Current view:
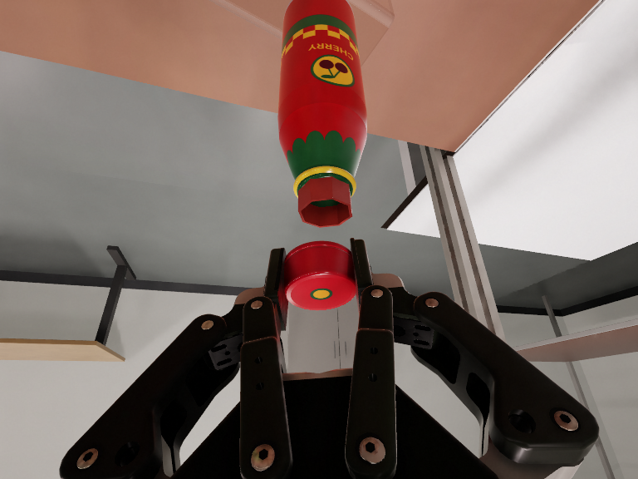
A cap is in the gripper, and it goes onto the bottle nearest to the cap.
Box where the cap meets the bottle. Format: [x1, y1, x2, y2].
[240, 150, 410, 320]
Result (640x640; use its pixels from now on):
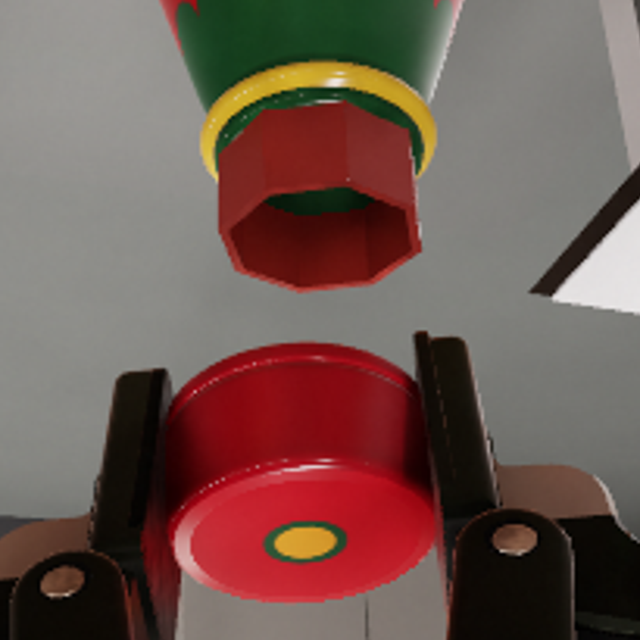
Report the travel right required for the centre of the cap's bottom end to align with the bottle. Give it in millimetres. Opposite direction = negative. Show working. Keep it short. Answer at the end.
Leading end at (296, 421), bottle at (321, 240)
Gap along the axis ≈ 27.9 mm
Pushed straight on, it lands at (292, 248)
Its miss has a component of 29.4 px left
Scale that way ≈ 6.83 px/mm
Offset = 29.4 / 6.83 = 4.3 mm
=> 4.3
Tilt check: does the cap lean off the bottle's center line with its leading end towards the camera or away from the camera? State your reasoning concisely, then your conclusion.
Leading end at (296, 421)
10 mm back along its center line: (301, 483)
If it were straight, that would be at (298, 490)
The difference has a component of 5.4 px towards the camera
At about 2.78 px/mm, that's 5.4 / 2.78 = 1.9 mm
Its rear end leans asin(1.9 / 10) = 11° that way, so its leading end points away from the camera
=> away
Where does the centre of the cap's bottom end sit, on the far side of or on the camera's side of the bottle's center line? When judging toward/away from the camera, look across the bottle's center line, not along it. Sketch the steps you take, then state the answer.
Leading end at (296, 421), bottle at (321, 240)
Gap along the axis ≈ 27.9 mm
Pushed straight on, it lands at (292, 248)
Its miss has a component of 6.6 px away from the camera
Scale that way ≈ 3.7 px/mm
Offset = 6.6 / 3.7 = 1.8 mm
=> far side
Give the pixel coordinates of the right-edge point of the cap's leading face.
(428, 412)
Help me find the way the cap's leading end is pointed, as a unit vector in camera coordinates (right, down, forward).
[-0.06, -0.77, 0.64]
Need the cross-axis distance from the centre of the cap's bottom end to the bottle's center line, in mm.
4.7 mm
